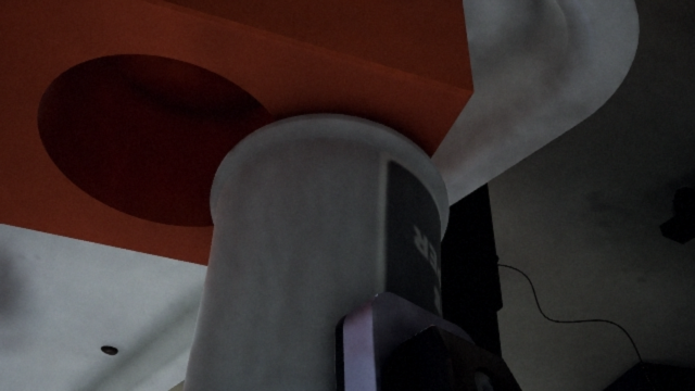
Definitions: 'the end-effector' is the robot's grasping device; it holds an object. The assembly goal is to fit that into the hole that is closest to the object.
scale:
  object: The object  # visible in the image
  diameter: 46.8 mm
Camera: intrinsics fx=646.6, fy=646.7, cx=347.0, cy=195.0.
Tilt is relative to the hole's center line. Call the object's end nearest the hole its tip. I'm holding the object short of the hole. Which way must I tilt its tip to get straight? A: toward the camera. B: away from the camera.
A
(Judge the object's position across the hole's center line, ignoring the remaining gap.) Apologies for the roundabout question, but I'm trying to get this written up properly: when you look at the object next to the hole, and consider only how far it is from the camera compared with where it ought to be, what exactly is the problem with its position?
It's too far from the camera
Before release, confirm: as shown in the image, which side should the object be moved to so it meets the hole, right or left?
Left
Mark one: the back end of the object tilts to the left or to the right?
left
